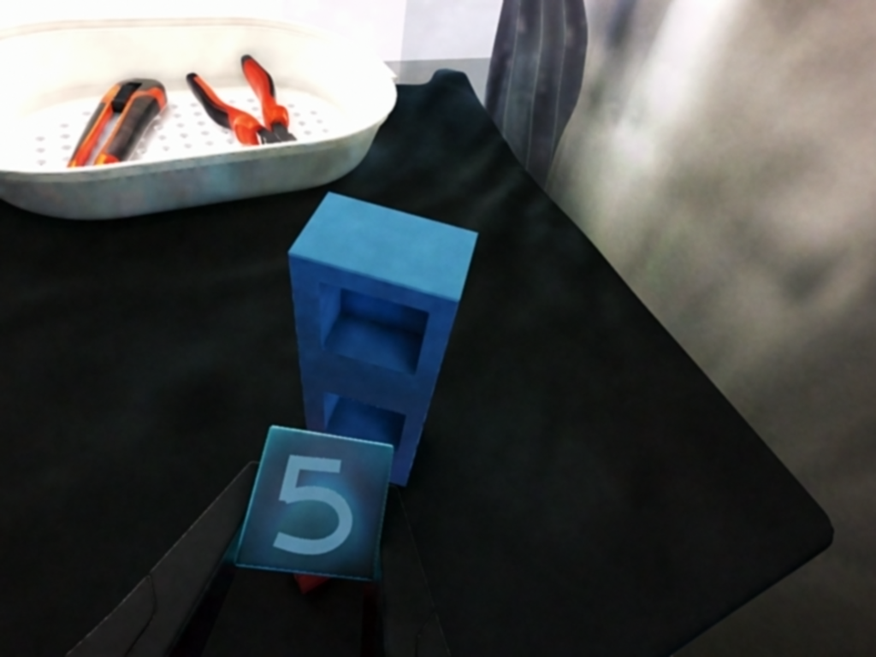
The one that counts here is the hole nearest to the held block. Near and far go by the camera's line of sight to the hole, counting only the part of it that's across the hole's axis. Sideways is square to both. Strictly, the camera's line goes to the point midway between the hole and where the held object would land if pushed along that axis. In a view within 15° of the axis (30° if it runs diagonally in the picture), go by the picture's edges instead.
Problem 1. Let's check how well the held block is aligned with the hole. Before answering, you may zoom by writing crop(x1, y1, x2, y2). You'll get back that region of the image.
crop(0, 70, 520, 590)
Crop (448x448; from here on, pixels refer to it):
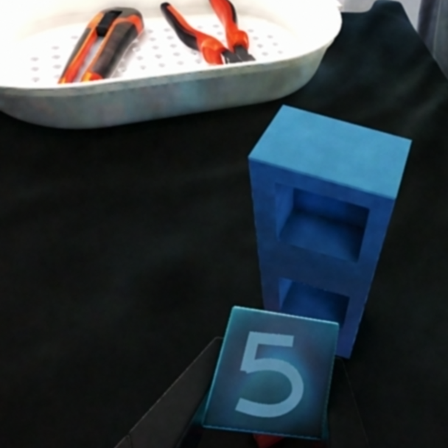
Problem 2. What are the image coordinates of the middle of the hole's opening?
(319, 225)
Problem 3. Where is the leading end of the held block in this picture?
(284, 323)
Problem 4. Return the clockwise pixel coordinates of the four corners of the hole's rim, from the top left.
(274, 181), (369, 208), (357, 263), (276, 240)
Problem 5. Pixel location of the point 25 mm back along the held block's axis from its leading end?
(266, 411)
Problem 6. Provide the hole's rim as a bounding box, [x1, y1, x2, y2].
[274, 181, 369, 263]
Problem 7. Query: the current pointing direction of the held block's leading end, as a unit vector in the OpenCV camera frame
[0.11, -0.90, 0.43]
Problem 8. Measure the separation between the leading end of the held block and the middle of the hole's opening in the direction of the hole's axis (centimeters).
3.6 cm
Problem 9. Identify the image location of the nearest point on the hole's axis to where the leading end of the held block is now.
(282, 313)
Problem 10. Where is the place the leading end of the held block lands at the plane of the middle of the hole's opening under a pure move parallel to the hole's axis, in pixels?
(320, 237)
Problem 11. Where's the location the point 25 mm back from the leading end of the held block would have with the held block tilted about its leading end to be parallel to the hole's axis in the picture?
(251, 405)
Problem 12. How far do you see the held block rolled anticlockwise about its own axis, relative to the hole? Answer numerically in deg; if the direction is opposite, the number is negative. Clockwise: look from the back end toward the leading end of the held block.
-8
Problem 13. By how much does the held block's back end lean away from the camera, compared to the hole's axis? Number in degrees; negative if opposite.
13
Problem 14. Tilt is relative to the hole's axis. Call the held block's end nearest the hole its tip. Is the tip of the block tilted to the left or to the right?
The tip is tilted to the left.
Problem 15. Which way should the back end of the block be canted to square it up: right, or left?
It should be canted left.
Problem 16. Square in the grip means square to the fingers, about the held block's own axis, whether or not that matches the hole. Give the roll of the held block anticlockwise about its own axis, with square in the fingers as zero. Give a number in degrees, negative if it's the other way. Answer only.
-1
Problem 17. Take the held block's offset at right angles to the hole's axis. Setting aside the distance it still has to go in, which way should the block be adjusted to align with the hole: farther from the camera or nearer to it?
Nearer
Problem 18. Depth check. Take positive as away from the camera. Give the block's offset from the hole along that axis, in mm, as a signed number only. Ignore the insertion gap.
+7
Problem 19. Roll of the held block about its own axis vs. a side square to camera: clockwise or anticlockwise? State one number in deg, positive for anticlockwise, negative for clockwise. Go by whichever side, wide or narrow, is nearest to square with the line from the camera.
-1
